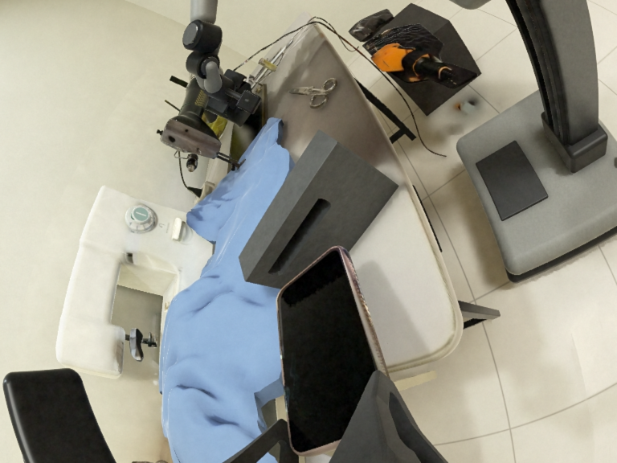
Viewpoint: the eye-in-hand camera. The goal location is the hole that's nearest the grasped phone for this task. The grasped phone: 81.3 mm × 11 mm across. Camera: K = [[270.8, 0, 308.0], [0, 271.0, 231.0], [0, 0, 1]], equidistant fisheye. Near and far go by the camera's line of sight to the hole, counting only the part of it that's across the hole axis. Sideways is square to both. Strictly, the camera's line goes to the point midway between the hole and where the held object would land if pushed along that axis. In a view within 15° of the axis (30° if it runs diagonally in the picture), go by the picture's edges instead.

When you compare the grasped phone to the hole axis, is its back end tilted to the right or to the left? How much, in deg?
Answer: left, 12 degrees
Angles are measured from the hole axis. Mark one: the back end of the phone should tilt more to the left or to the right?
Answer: right
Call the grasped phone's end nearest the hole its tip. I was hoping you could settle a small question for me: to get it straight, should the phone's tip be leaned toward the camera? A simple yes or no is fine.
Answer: Yes
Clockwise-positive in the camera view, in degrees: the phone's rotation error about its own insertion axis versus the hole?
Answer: 11°
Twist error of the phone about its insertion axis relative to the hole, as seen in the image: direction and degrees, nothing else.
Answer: clockwise 11°
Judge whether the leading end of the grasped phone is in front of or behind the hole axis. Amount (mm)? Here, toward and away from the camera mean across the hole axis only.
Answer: behind, 23 mm
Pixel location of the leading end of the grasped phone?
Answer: x=309, y=270
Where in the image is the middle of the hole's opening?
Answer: x=298, y=240
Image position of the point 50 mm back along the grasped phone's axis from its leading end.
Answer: x=316, y=313
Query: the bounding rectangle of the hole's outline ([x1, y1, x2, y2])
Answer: [267, 199, 330, 275]
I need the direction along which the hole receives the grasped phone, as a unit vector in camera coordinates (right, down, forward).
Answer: [-0.36, -0.57, 0.74]
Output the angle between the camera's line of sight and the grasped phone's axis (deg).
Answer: 42 degrees
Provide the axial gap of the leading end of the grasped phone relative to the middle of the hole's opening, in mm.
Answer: 16 mm
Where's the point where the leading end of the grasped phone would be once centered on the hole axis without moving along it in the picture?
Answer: x=304, y=251
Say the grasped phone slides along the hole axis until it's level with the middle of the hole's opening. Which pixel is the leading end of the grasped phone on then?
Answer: x=302, y=259
